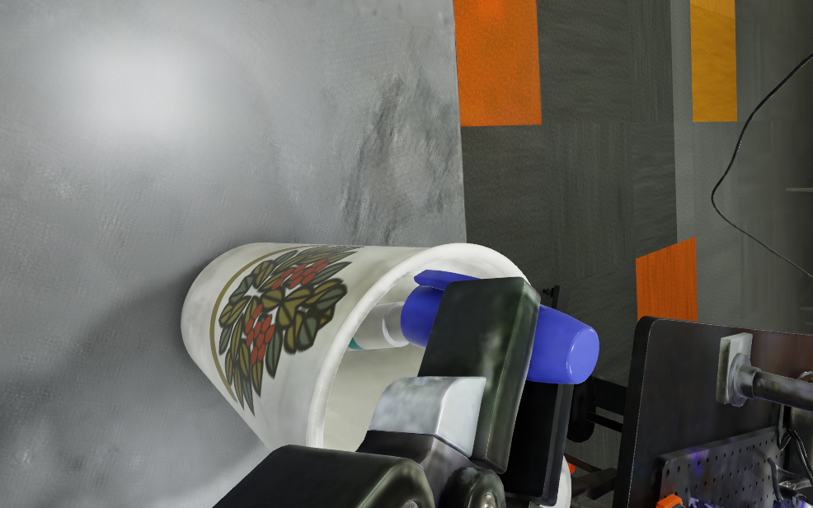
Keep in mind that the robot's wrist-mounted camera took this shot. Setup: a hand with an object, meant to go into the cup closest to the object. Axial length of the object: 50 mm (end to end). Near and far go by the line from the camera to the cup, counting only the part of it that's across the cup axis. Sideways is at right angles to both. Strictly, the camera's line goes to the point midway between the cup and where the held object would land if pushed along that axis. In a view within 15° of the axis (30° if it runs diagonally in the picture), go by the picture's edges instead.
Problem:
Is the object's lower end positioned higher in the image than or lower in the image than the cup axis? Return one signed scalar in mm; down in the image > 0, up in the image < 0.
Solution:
-19
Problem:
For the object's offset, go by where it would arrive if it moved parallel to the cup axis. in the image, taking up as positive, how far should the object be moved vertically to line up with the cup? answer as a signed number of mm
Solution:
-19 mm
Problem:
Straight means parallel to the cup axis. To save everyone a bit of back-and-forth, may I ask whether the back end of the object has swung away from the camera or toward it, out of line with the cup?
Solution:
Away
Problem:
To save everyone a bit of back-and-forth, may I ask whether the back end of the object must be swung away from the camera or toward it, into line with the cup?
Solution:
Toward
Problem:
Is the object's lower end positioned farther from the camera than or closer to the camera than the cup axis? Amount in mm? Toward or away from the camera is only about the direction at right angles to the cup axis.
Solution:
closer, 25 mm
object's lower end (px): [425, 312]
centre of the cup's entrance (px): [454, 397]
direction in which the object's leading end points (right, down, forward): [-0.76, -0.02, 0.65]
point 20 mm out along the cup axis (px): [503, 418]
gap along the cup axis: 4 mm
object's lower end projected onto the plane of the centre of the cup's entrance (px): [417, 310]
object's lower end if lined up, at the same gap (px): [463, 401]
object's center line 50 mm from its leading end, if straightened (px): [576, 356]
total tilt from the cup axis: 4°
